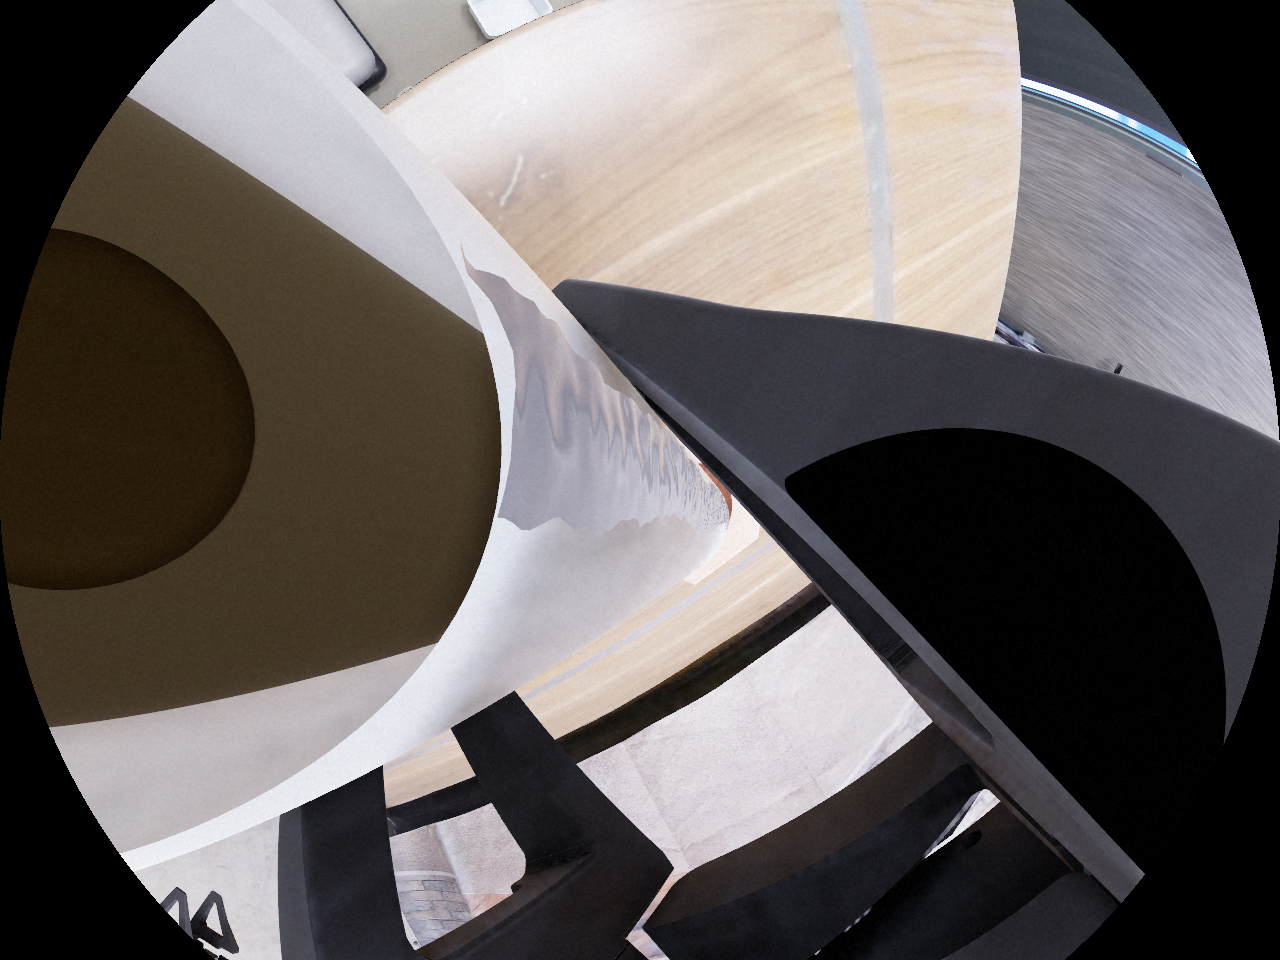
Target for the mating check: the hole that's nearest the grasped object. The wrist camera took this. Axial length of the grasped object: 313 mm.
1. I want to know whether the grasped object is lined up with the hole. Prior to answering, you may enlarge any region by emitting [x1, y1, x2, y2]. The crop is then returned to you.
[450, 370, 800, 720]
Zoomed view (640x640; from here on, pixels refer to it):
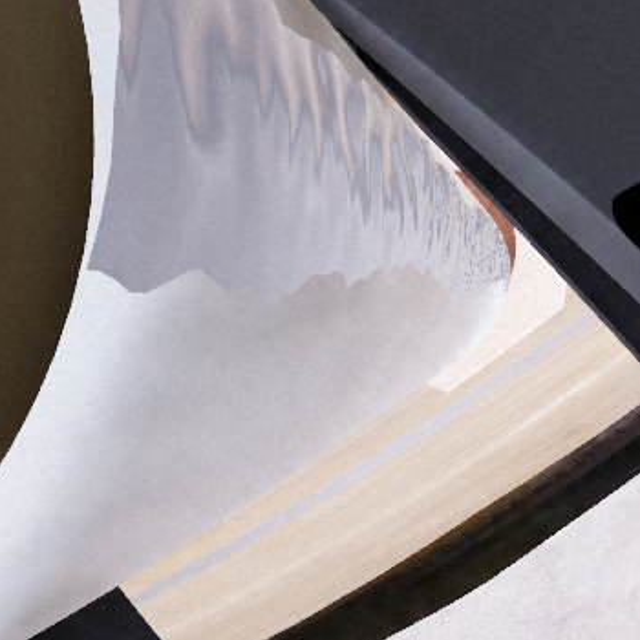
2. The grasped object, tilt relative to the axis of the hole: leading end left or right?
Left
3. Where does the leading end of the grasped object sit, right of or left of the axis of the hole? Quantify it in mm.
Right, 1.8 mm
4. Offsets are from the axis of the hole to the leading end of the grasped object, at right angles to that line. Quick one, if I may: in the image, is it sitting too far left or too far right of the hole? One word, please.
right
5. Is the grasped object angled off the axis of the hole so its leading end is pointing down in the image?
Yes
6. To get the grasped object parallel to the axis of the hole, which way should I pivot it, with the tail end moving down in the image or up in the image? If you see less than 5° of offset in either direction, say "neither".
Down
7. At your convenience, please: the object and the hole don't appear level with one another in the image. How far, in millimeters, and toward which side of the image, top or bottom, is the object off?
Toward the bottom, 4.1 mm
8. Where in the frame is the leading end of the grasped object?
[414, 274]
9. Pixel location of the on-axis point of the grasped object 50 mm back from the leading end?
[367, 268]
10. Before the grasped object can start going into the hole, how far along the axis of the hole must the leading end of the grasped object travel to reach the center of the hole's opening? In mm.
Can't tell exactly from nearly end-on: roughly 21 to 44 mm. A side view would settle it.
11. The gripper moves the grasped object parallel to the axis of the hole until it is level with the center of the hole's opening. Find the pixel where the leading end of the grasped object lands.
[434, 265]
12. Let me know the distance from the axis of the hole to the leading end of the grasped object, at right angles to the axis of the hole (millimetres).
4.5 mm
